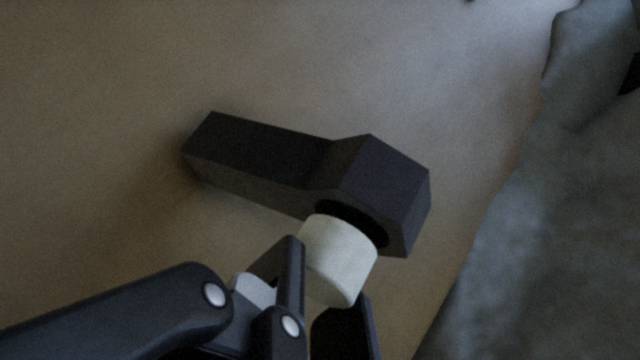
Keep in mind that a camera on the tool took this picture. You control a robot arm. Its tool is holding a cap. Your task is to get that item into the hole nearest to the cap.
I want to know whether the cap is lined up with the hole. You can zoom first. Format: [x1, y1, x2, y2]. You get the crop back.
[260, 150, 440, 330]
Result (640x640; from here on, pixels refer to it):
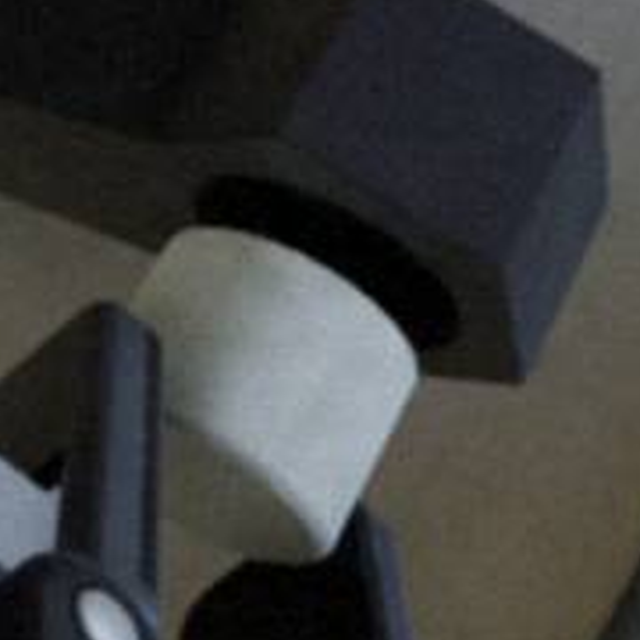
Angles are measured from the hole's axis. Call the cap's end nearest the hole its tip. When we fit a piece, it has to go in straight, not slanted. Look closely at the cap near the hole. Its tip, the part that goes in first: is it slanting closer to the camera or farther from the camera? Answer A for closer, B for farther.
B
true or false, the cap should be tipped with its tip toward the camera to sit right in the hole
true
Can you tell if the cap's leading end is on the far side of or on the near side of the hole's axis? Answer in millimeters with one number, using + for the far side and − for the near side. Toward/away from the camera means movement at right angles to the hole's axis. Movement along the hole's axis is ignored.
-8.7
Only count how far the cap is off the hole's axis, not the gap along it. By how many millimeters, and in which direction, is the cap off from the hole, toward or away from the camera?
8.7 mm toward the camera
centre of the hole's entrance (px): (323, 266)
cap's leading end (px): (287, 317)
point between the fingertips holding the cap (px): (172, 477)
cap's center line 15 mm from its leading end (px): (210, 454)
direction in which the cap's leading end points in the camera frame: [0.47, -0.73, 0.49]
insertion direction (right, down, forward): [0.48, -0.77, 0.42]
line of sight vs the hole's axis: 67.9°
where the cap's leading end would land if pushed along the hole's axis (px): (333, 233)
